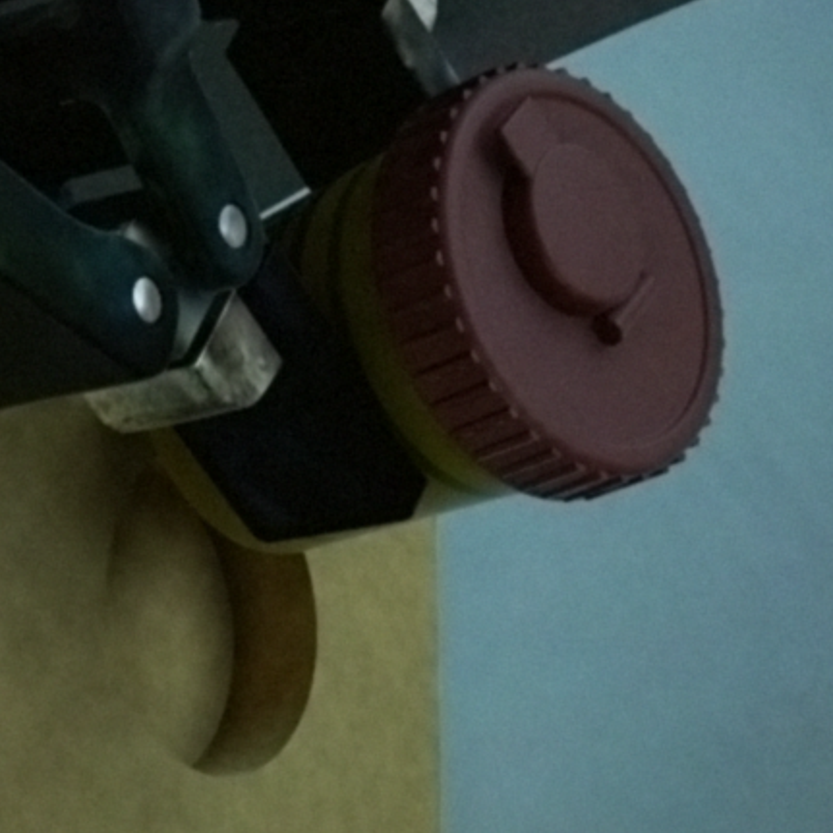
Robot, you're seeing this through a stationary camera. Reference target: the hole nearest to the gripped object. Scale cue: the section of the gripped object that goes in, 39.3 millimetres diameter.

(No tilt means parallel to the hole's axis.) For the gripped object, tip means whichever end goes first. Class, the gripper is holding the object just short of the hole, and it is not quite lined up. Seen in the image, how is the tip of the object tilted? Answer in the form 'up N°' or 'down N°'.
down 8°

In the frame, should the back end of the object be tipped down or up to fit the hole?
down

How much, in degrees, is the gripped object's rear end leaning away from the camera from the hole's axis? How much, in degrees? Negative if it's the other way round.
-5

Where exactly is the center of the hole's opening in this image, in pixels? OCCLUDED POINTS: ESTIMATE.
(215, 610)

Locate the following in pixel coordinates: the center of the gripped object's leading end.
(248, 404)

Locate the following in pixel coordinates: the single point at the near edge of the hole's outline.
(110, 631)

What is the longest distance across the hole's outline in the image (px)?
335 px

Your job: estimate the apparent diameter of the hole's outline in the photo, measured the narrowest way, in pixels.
206 px

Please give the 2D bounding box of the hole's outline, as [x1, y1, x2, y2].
[106, 444, 317, 776]

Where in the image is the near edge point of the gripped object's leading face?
(140, 422)

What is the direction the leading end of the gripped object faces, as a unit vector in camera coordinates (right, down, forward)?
[-0.67, 0.25, 0.70]

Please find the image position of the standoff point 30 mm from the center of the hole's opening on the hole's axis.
(414, 580)

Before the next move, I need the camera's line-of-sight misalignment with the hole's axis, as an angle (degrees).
52°

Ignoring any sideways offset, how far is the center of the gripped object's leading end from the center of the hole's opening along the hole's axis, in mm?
9.6 mm

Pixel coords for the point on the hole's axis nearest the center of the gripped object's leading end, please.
(277, 601)

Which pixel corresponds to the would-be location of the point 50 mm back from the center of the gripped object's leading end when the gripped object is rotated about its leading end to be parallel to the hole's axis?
(597, 338)

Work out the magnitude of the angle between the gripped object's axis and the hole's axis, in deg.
10°
